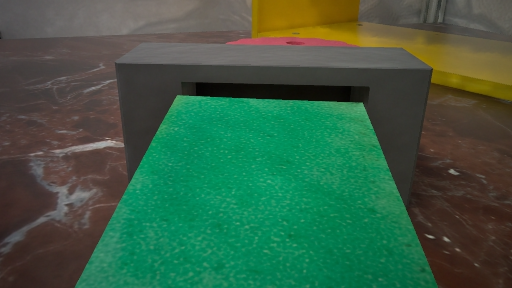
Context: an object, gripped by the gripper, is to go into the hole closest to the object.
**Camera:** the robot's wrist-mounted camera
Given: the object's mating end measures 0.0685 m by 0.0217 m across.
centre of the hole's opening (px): [274, 116]
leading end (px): [268, 124]
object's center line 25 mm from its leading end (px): [266, 158]
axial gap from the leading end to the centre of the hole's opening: 9.0 mm
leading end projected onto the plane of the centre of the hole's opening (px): [268, 116]

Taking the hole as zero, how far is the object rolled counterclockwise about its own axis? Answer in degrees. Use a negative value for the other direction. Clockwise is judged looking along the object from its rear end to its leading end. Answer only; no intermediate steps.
-0.5

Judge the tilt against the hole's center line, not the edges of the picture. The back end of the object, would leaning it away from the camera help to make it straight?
No

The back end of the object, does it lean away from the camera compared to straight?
Yes

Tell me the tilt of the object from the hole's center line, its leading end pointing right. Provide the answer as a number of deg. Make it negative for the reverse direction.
1.7

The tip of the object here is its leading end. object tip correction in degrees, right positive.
-1.7
